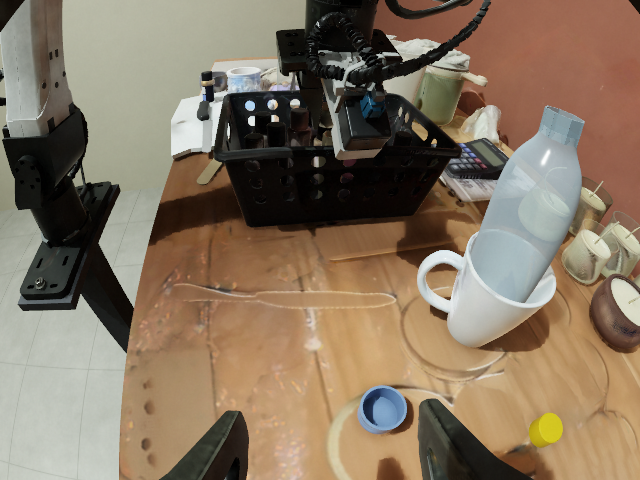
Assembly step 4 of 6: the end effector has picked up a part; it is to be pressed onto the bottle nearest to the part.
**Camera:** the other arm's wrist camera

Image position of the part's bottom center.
[329, 123]

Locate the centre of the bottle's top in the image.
[333, 134]

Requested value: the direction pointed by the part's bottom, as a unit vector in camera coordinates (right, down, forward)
[0.00, 0.70, 0.72]

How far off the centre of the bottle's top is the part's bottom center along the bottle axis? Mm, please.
12.6 mm

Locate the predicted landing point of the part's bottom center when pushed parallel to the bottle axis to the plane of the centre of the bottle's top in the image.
[328, 133]

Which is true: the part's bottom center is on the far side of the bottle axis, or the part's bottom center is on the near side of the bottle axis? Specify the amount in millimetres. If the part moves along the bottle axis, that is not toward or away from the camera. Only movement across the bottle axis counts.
Hard to tell from this view: somewhere between 1.0 mm to the near side and 11.0 mm to the far side. A closer look or another angle would help.

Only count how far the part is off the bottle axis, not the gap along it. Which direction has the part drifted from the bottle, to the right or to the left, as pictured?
It has drifted to the left.

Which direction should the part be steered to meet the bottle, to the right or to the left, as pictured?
It should be steered to the right.
